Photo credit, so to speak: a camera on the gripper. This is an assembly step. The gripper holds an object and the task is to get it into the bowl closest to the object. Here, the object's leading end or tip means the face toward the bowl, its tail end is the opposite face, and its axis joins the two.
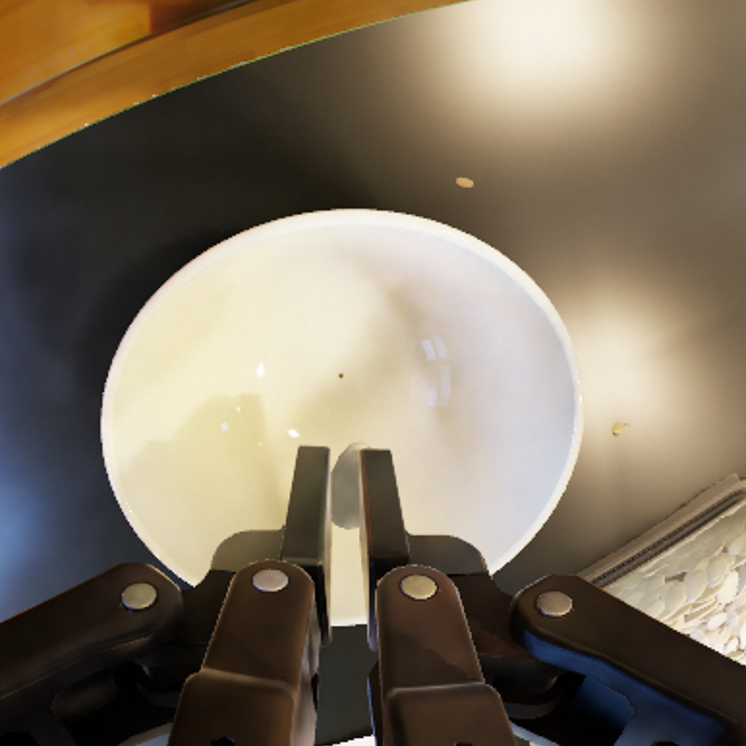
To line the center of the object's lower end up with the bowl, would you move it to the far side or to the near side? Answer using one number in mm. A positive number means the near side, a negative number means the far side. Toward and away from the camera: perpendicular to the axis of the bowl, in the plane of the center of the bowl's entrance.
1
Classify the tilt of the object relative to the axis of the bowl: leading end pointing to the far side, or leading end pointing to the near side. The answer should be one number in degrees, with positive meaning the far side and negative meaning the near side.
16
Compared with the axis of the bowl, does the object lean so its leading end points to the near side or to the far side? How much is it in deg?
16 degrees to the far side
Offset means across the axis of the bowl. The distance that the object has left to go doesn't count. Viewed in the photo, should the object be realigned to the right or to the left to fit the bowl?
Right
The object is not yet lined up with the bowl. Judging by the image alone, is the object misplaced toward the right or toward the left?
Toward the left
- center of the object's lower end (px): (352,484)
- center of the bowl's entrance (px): (352,467)
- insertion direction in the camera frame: [-0.16, -0.28, 0.95]
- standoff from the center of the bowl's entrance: 6 mm
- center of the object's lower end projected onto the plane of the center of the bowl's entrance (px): (349,469)
